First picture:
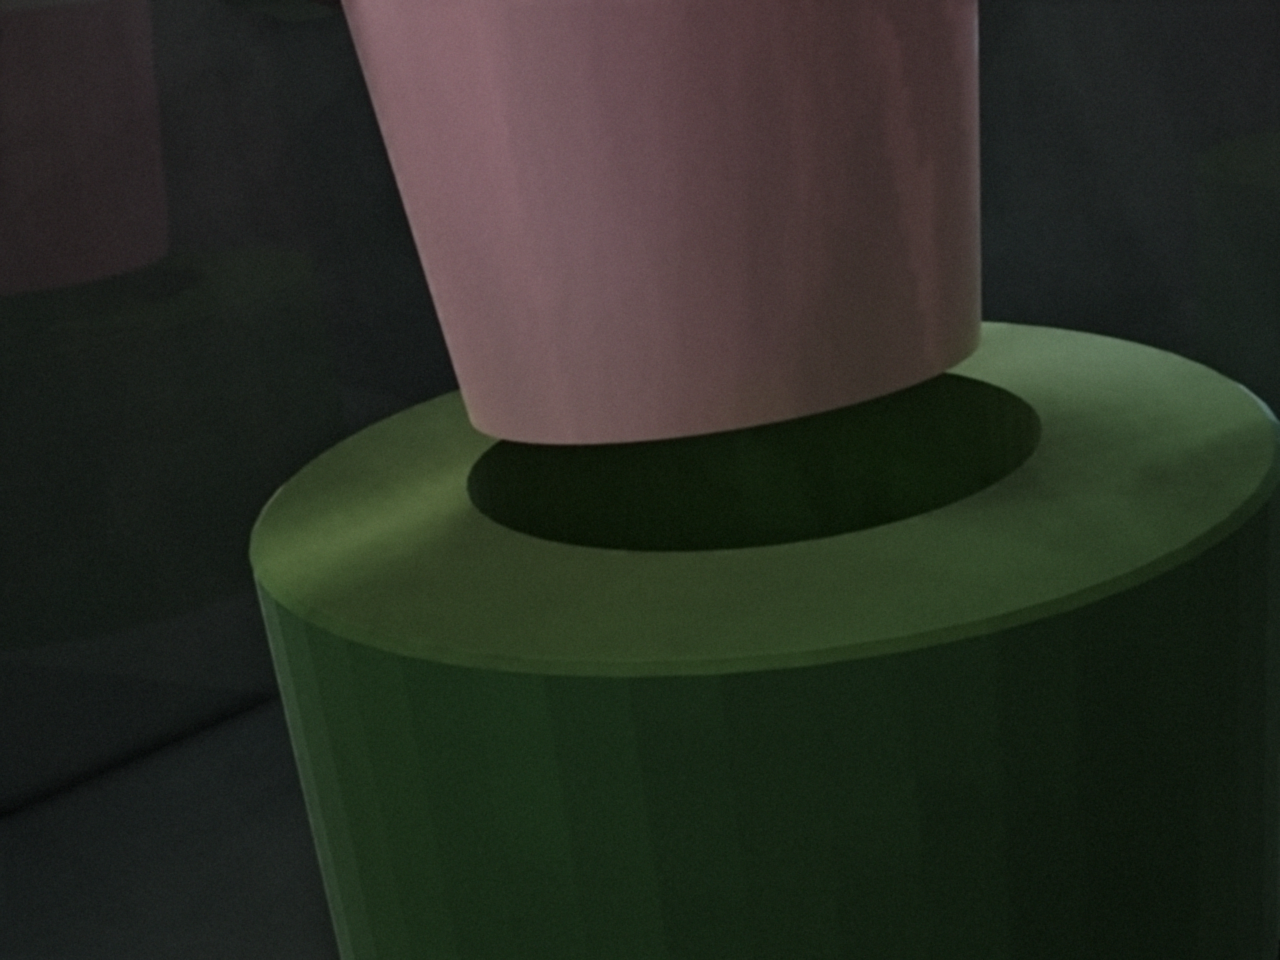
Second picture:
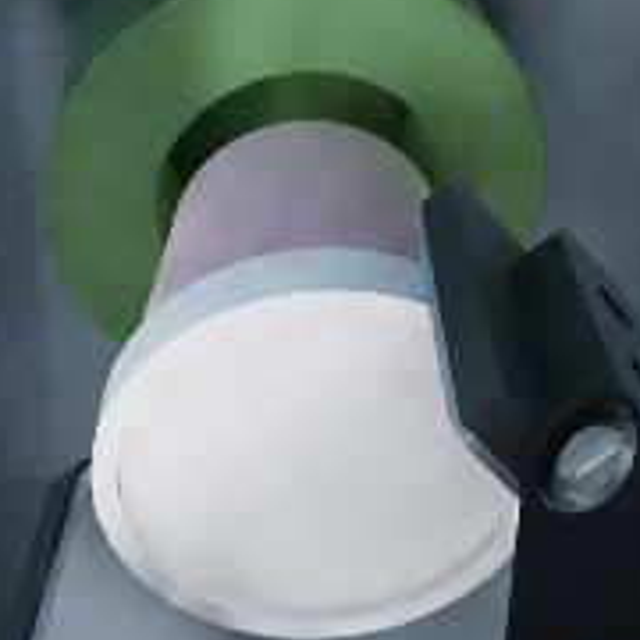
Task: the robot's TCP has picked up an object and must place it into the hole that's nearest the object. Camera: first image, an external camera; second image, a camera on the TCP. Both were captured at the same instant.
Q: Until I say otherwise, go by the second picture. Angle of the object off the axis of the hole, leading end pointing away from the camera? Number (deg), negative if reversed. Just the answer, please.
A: 1

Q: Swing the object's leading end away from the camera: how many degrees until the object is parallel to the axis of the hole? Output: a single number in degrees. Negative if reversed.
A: -1

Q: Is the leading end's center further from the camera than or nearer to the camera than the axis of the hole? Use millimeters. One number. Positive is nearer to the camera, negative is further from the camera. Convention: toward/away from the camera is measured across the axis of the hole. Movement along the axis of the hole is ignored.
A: -2

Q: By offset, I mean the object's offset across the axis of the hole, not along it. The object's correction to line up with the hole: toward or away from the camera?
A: Toward

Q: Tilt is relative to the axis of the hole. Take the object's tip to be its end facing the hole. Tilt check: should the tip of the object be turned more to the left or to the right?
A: left

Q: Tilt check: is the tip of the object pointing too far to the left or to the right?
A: right
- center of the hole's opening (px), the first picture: (748, 442)
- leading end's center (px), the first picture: (721, 371)
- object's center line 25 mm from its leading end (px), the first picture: (675, 75)
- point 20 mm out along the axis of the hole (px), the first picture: (724, 217)
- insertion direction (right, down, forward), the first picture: [0.12, 0.94, 0.32]
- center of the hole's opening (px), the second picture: (302, 201)
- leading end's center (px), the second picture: (306, 236)
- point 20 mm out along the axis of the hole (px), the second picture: (317, 274)
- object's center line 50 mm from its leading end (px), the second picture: (323, 479)
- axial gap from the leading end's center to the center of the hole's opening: 7 mm
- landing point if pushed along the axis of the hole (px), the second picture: (301, 212)
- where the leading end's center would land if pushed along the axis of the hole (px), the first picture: (730, 448)
